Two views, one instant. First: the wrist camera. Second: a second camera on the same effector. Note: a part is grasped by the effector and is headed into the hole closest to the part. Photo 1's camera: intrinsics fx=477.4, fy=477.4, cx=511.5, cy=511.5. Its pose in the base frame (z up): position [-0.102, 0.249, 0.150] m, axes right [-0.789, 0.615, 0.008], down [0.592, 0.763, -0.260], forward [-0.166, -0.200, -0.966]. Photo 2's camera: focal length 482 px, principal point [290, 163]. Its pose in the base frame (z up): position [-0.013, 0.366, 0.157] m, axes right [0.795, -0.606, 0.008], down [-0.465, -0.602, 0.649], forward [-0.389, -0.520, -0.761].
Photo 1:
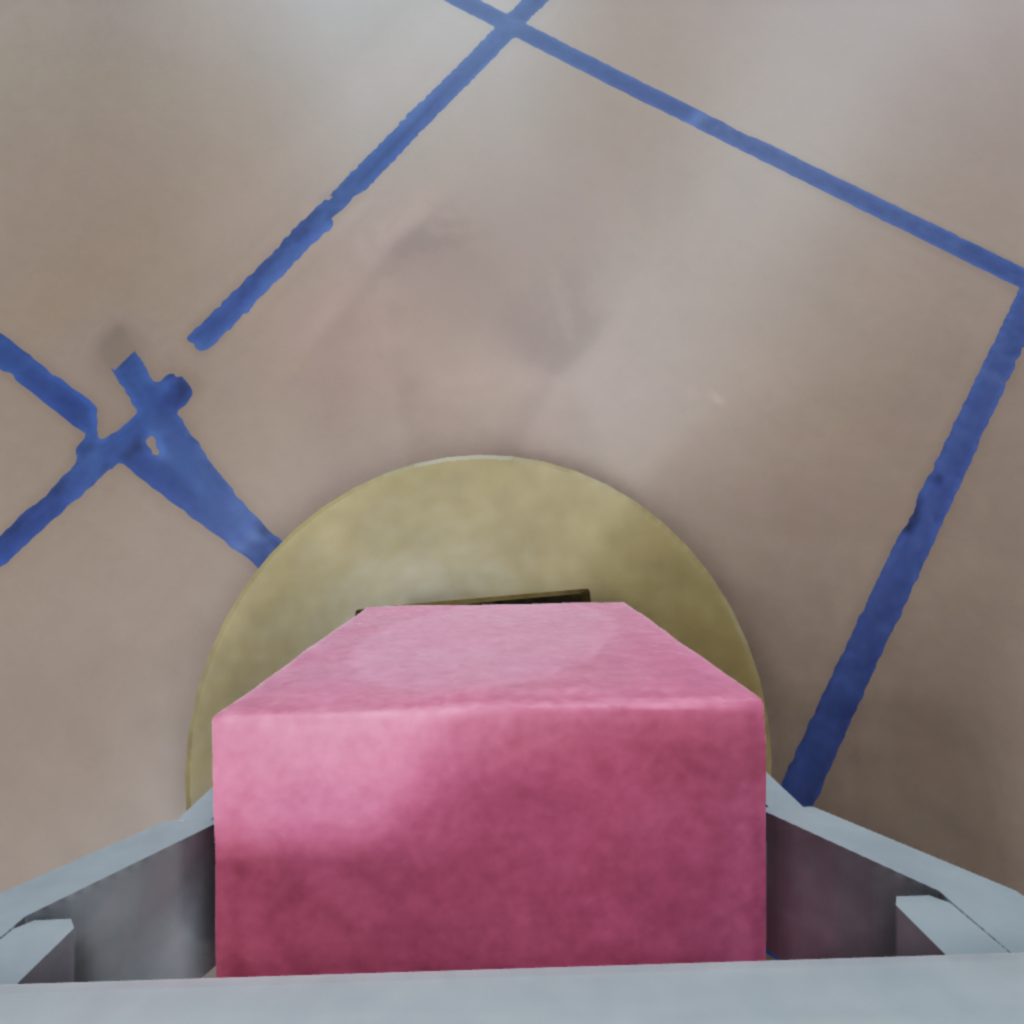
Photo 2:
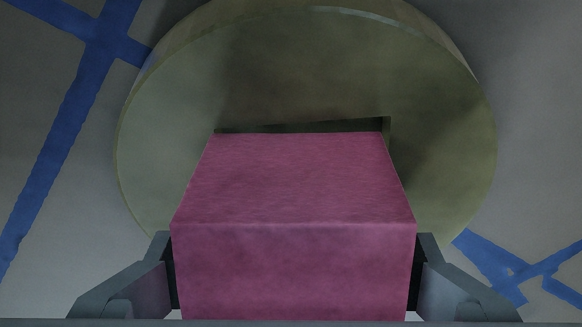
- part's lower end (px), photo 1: [496, 734]
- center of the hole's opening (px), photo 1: [480, 725]
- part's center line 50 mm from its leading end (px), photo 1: [493, 923]
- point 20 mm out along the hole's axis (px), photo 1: [475, 742]
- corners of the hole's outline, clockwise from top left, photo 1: [353, 608], [589, 588], [623, 857], [353, 885]
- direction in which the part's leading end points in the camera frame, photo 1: [-0.02, 0.01, 1.00]
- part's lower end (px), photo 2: [294, 205]
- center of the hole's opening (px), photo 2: [305, 187]
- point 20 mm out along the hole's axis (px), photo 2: [306, 227]
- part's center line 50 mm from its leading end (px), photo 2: [294, 299]
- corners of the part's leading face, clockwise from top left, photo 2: [207, 131], [380, 130], [369, 270], [220, 270]
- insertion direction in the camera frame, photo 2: [-0.01, -0.65, 0.76]
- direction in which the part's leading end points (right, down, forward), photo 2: [0.01, -0.44, 0.90]
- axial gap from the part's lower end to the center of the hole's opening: 9.7 mm
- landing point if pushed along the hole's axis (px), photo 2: [294, 187]
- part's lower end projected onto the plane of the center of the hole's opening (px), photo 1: [497, 726]
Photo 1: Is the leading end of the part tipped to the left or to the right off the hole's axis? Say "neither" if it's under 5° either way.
neither
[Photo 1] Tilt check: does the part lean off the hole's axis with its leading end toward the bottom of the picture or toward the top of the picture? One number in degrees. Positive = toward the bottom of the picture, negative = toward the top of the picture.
-15
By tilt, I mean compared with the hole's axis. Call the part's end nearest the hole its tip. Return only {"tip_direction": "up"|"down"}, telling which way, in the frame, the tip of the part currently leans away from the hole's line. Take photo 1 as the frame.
{"tip_direction": "up"}
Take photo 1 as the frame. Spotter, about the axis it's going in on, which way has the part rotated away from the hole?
Clockwise
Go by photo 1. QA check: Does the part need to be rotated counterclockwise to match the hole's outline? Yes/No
Yes
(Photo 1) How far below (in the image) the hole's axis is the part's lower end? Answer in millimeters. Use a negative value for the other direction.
0.2
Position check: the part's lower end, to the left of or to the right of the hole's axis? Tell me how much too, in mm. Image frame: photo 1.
right, 4.2 mm
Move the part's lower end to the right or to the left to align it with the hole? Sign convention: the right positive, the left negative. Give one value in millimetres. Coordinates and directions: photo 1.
-4.2
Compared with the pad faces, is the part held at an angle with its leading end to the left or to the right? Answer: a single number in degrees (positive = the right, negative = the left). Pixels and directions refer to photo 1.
0
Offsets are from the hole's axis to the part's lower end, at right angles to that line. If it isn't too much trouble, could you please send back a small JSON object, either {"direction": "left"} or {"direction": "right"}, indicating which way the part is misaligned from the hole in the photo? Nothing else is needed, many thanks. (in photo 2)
{"direction": "left"}
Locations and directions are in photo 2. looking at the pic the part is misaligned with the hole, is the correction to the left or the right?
to the right
